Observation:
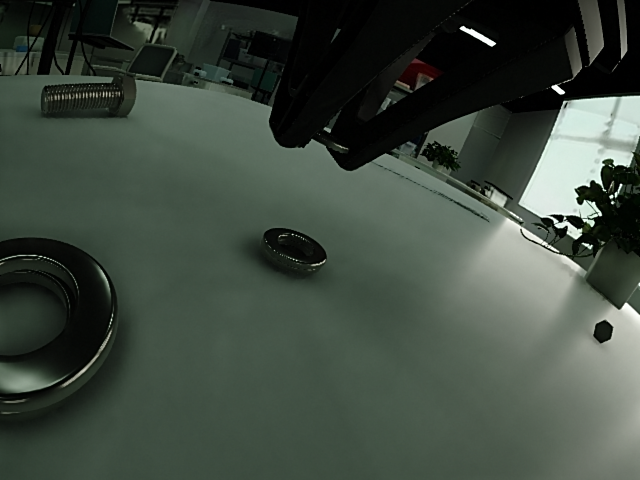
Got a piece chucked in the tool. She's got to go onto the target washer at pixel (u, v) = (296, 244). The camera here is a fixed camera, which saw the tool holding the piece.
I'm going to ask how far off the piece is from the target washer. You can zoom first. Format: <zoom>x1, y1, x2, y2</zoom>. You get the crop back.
<zoom>170, 110, 380, 320</zoom>
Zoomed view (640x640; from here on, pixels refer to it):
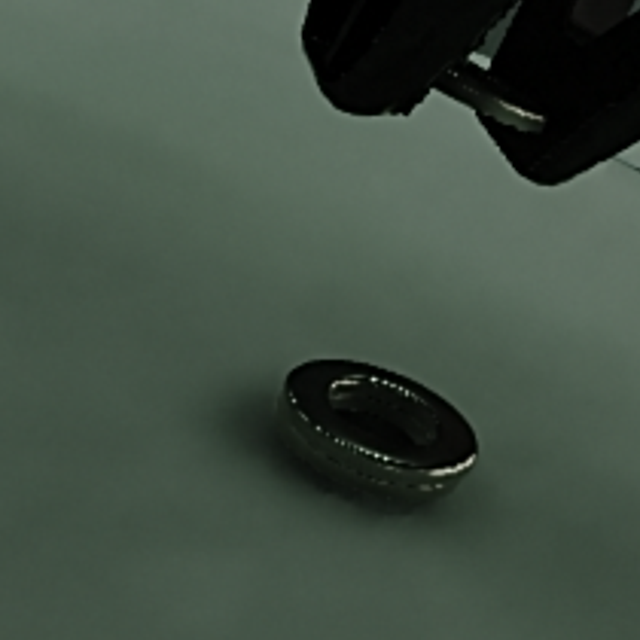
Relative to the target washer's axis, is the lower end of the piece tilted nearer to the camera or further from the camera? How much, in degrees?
Further, 2°
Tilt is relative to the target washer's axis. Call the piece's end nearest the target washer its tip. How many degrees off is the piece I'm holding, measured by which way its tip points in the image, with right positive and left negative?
-7°
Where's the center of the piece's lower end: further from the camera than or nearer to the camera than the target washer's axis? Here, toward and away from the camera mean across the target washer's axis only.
Further
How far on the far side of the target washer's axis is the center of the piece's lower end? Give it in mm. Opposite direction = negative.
9
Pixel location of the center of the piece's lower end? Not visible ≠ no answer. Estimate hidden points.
(449, 82)
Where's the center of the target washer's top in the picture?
(384, 409)
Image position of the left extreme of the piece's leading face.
(358, 34)
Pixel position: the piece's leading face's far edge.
(457, 73)
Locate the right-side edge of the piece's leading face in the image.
(540, 132)
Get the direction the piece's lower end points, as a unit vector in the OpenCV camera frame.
[-0.48, 0.78, 0.41]
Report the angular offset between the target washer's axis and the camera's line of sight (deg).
65°
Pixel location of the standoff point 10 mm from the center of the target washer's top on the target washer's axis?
(422, 316)
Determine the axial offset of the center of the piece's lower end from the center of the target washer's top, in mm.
30 mm
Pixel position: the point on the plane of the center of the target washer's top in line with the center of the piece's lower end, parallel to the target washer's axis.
(344, 351)
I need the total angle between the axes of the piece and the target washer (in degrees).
7°
